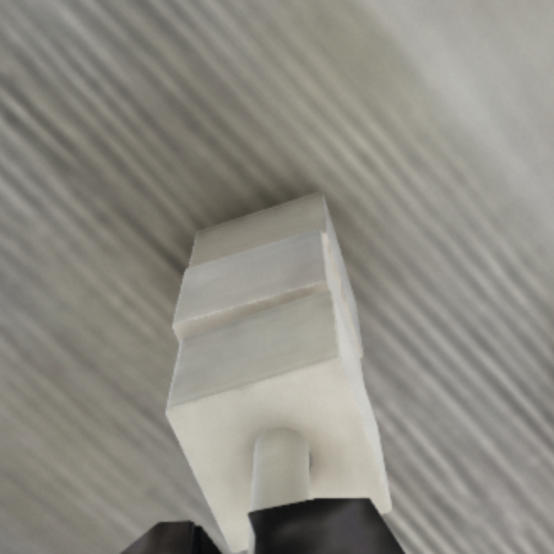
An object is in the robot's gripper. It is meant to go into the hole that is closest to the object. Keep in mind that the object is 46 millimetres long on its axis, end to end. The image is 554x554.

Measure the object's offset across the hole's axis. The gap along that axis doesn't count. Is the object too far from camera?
No

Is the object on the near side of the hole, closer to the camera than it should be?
Yes

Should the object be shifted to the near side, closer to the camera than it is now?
No
